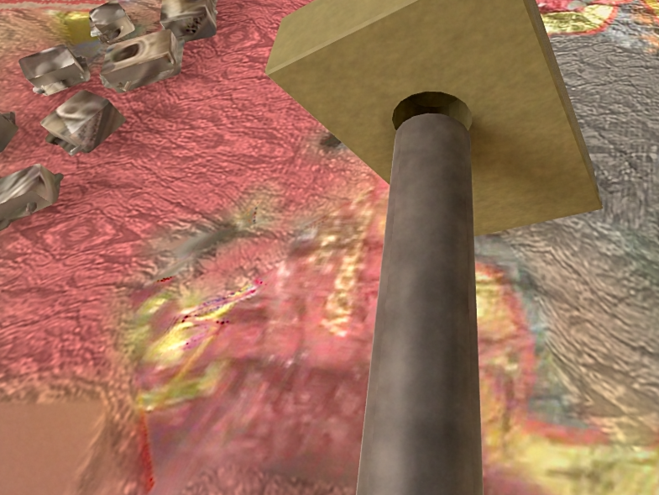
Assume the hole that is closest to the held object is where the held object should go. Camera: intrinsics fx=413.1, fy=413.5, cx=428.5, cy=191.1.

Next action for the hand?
Tilt the held object's rear end 4° further from the camera, pivoting on its leading end. Shift the held object 3.1 mm nearer to the camera. Then push it straight in.
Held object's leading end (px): [432, 141]
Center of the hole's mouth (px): [432, 120]
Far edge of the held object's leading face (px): [432, 165]
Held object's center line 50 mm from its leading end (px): [426, 306]
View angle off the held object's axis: 47°
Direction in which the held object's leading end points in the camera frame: [0.03, -0.81, 0.59]
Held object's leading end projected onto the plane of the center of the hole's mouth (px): [432, 127]
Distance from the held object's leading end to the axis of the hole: 3.1 mm
